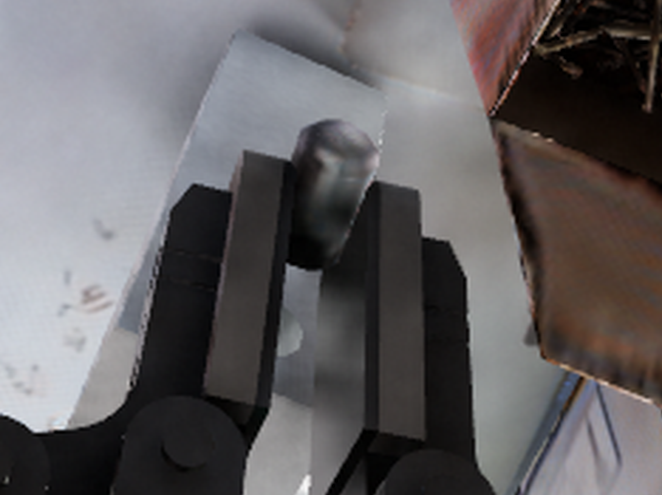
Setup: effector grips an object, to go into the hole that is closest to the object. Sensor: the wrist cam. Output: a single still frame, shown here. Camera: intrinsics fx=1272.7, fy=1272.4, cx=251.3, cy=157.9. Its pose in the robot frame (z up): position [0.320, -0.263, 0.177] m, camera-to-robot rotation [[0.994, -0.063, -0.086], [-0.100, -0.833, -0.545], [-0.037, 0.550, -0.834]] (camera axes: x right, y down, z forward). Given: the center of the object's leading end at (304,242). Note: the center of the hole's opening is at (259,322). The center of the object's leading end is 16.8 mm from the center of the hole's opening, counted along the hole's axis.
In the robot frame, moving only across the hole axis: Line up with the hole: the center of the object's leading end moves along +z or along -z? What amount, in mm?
-z, 3 mm
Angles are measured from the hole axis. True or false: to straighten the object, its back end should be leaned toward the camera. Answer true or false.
false
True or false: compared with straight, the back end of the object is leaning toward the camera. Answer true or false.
true
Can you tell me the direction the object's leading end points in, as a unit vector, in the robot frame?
[-0.34, -0.94, -0.07]
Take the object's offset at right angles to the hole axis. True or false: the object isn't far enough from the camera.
True
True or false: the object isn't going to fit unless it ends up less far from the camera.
False
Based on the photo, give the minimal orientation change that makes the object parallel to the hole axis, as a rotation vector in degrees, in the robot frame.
[-4, 2, -8]
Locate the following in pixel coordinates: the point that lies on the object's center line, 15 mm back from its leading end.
(337,152)
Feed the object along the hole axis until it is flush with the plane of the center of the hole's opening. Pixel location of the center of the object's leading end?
(254,334)
